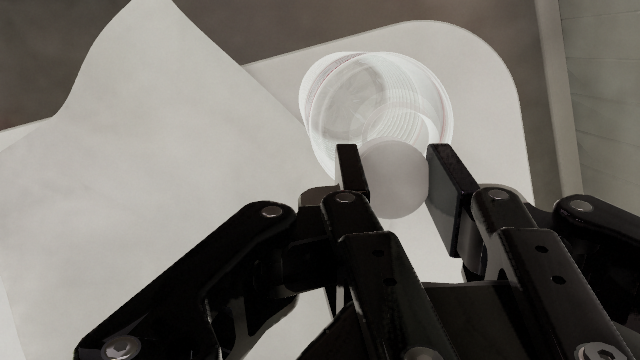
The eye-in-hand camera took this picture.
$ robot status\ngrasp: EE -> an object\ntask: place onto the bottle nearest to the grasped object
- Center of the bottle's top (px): (398, 139)
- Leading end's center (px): (385, 174)
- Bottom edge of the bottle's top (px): (397, 175)
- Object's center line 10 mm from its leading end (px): (390, 179)
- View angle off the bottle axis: 17 degrees
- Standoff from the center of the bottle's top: 15.0 mm
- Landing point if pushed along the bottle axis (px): (377, 165)
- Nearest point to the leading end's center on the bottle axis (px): (408, 146)

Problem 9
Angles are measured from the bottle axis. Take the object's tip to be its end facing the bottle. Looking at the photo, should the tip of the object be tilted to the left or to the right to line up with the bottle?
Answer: To the left.

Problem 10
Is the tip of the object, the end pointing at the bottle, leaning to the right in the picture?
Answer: Yes

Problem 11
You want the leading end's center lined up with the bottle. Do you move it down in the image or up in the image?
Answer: Up

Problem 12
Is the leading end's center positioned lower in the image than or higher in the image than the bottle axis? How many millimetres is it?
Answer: Lower, 10.0 mm

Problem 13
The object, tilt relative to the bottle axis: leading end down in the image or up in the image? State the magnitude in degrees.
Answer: Down, 5 degrees

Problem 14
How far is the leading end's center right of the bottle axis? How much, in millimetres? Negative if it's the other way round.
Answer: -7.8
